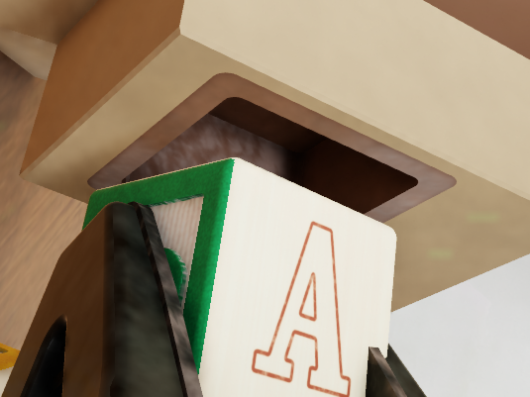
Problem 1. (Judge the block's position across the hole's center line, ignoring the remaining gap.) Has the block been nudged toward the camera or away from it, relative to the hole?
Toward it
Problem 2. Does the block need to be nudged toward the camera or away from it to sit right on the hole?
Away from it
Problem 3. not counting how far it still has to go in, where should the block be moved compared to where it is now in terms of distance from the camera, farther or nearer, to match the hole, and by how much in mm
farther, 6 mm
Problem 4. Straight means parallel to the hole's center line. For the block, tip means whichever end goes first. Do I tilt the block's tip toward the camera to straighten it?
No.
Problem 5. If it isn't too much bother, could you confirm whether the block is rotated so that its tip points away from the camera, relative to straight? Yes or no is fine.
No
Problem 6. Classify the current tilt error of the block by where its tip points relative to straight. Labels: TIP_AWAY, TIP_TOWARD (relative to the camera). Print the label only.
TIP_TOWARD
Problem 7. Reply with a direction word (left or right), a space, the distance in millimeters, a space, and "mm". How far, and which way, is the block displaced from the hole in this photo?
left 3 mm
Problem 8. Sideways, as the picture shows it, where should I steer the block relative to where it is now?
Further right
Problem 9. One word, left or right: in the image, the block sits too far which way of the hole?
left
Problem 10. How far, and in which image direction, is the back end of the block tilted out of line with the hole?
2° to the left
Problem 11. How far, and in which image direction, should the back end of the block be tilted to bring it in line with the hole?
2° to the right
